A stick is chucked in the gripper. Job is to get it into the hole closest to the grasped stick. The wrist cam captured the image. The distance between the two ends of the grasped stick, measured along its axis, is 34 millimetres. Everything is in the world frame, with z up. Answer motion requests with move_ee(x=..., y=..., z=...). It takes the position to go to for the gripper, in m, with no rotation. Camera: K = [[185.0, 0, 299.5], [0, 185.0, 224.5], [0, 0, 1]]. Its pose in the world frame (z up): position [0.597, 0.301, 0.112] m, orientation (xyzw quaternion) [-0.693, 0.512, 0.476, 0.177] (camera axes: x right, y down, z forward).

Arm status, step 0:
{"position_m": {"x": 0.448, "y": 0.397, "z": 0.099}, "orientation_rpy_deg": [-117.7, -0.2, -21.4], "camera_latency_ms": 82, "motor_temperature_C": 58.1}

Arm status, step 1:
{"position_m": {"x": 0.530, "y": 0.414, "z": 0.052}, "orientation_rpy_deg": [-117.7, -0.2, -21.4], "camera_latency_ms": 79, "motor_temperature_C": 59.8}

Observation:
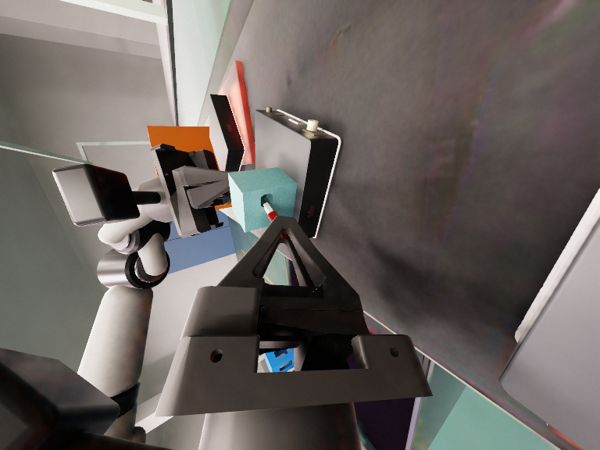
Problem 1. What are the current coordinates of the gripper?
{"x": 0.530, "y": 0.414, "z": 0.052}
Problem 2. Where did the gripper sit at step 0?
{"x": 0.448, "y": 0.397, "z": 0.099}
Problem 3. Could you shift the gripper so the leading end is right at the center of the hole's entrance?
move_ee(x=0.534, y=0.414, z=0.051)
